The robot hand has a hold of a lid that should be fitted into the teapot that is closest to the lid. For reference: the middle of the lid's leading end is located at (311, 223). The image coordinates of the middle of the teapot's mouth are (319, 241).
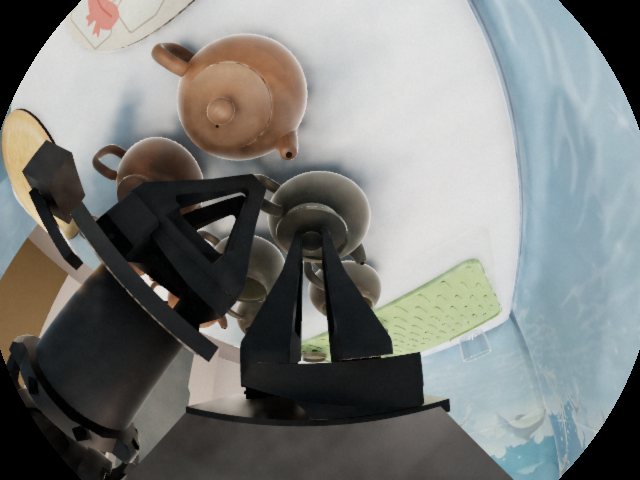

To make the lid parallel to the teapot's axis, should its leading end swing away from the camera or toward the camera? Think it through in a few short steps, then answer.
If it were straight, the lid would be seen about 41° from end-on
It's seen about 46° from end-on
Its rear end leans 46 - 41 = 5° away from the camera, so its leading end points toward the camera
Answer: away

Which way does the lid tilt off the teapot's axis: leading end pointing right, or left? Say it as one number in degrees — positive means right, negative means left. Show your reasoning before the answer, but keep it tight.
Leading end at (311, 223)
20 mm back along its center line: (311, 247)
If it were straight, that would be at (311, 245)
The difference has a component of 0.0 px right
At about 1.68 px/mm, that's 0.0 / 1.68 = 0.0 mm
Its rear end leans asin(0.0 / 20) = 0° that way
Answer: 0

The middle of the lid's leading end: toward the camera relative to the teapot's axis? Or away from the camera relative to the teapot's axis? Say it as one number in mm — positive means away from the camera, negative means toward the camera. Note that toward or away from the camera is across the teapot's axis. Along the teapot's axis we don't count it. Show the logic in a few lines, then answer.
Leading end at (311, 223), teapot at (319, 241)
Gap along the axis ≈ 3.1 mm
Pushed straight in, it lands at (311, 220)
Its miss has a component of 21.3 px toward the camera
Scale that way ≈ 1.06 px/mm
Offset = 21.3 / 1.06 = 20.1 mm
Answer: -20.1

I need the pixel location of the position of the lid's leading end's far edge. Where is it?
(312, 241)

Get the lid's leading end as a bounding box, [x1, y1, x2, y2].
[284, 202, 339, 241]

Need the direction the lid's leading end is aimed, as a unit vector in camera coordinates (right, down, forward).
[-0.03, -0.76, 0.65]

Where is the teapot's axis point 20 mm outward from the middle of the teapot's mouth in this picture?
(320, 262)

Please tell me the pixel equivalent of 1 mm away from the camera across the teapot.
1.0

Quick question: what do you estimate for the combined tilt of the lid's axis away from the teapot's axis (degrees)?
5
